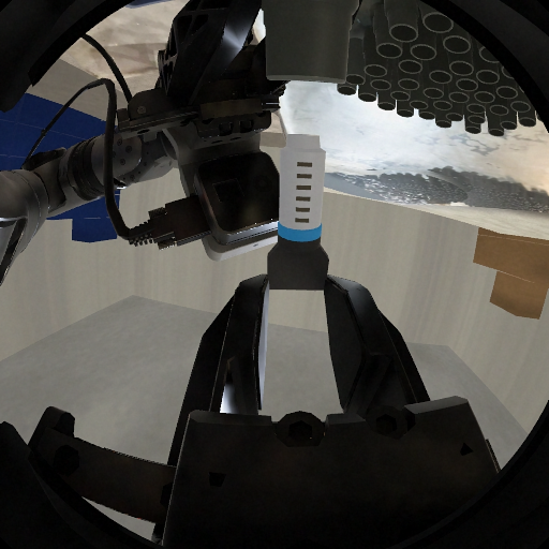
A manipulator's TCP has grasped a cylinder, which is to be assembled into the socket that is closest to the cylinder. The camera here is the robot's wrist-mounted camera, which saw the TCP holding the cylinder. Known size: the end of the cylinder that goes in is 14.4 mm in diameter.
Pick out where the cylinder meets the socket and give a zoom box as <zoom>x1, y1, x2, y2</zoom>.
<zoom>150, 30, 400, 280</zoom>
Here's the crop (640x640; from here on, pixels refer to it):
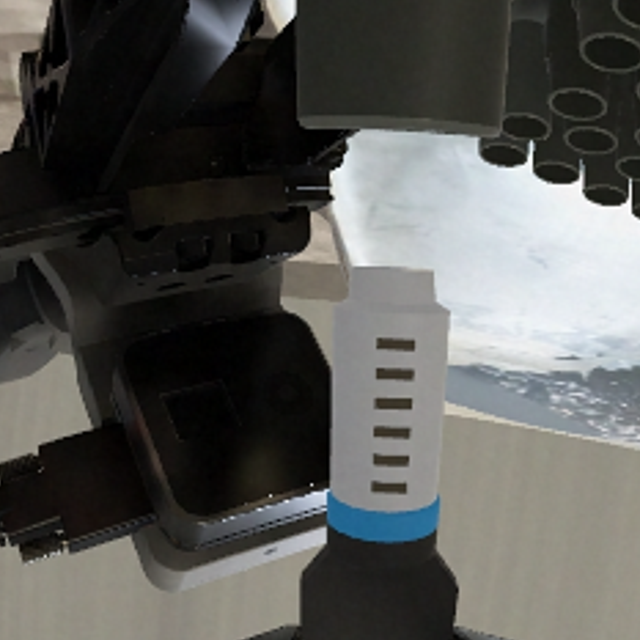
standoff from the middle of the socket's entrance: 17.6 mm
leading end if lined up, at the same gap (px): [394, 282]
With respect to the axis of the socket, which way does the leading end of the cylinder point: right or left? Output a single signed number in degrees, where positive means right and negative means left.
-0.4
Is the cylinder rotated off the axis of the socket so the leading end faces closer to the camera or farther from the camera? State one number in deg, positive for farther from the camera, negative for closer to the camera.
8.7
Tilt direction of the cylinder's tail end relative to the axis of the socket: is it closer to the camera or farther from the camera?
closer
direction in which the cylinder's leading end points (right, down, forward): [0.00, -0.84, -0.55]
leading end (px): [393, 268]
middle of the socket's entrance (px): [399, 129]
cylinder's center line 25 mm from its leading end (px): [385, 456]
